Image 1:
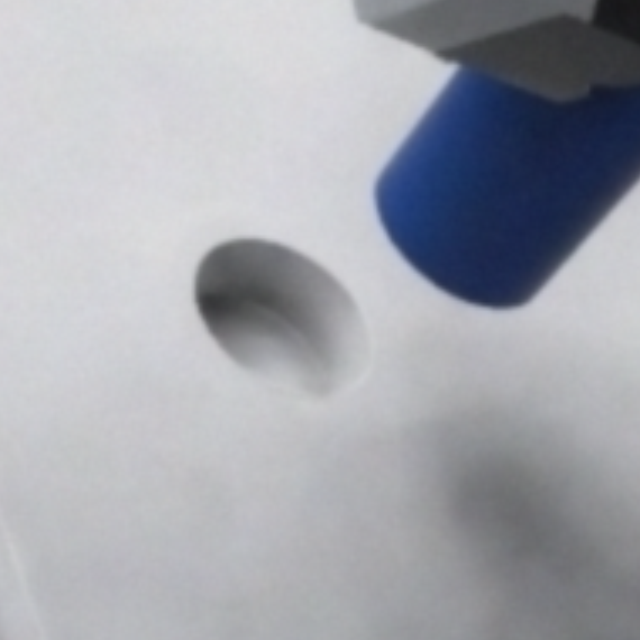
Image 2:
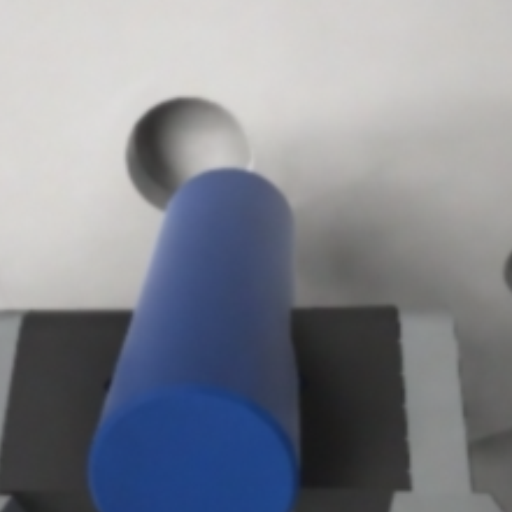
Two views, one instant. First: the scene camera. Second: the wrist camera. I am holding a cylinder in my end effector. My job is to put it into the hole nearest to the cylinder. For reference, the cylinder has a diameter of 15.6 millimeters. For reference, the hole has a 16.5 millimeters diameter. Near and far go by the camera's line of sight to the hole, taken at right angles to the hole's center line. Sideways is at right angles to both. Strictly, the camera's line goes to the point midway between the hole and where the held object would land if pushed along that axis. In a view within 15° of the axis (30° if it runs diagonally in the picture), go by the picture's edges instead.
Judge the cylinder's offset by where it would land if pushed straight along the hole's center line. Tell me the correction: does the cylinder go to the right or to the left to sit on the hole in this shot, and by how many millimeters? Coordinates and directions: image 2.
To the left, 6.6 millimeters
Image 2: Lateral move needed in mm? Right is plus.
-6.6 mm
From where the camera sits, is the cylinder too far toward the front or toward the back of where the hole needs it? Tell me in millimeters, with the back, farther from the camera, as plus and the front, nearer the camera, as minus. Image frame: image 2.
+1.8 mm
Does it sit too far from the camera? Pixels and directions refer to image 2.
Yes.
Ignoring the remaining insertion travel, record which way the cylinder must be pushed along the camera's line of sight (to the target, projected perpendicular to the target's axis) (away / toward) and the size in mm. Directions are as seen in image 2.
Toward, 1.8 mm
